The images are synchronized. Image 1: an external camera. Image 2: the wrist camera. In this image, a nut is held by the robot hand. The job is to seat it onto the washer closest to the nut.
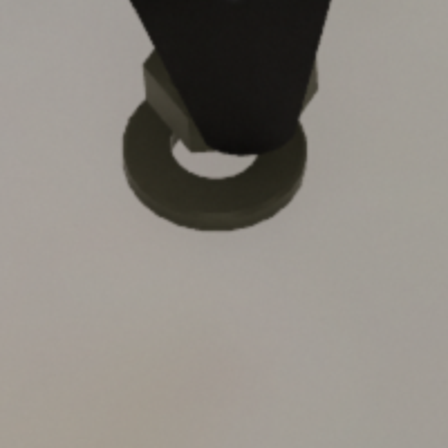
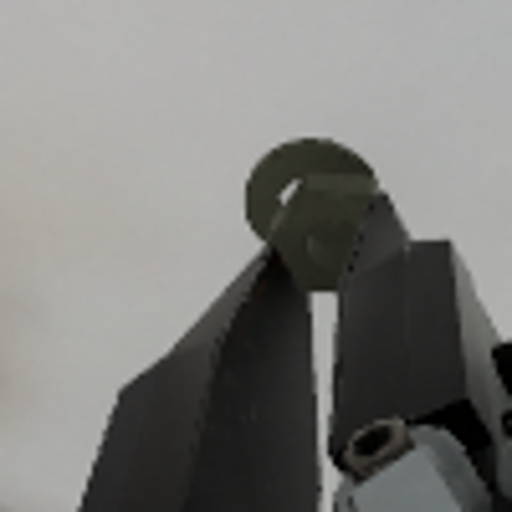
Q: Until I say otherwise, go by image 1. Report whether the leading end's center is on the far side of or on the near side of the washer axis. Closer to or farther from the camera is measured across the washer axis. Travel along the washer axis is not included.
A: far side
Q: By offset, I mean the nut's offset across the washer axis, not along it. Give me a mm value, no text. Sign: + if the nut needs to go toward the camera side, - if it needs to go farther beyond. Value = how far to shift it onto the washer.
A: 2.8
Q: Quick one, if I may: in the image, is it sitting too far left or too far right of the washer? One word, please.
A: right
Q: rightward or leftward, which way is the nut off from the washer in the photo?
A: rightward
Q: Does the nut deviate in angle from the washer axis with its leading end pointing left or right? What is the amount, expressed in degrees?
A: right, 5°
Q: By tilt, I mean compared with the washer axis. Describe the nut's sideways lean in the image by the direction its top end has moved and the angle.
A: Left, 5°
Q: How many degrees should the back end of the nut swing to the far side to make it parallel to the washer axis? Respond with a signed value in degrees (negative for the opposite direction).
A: -2
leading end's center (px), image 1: (232, 100)
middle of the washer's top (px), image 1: (214, 143)
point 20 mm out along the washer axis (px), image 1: (220, 1)
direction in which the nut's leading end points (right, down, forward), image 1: [0.05, 0.65, 0.76]
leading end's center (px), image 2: (336, 221)
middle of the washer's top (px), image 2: (312, 206)
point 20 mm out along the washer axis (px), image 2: (303, 301)
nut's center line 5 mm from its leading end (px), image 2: (335, 241)
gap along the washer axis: 3.0 mm
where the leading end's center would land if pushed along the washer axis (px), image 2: (336, 208)
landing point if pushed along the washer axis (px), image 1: (231, 121)
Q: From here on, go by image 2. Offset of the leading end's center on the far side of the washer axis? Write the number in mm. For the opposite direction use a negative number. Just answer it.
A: 0.1
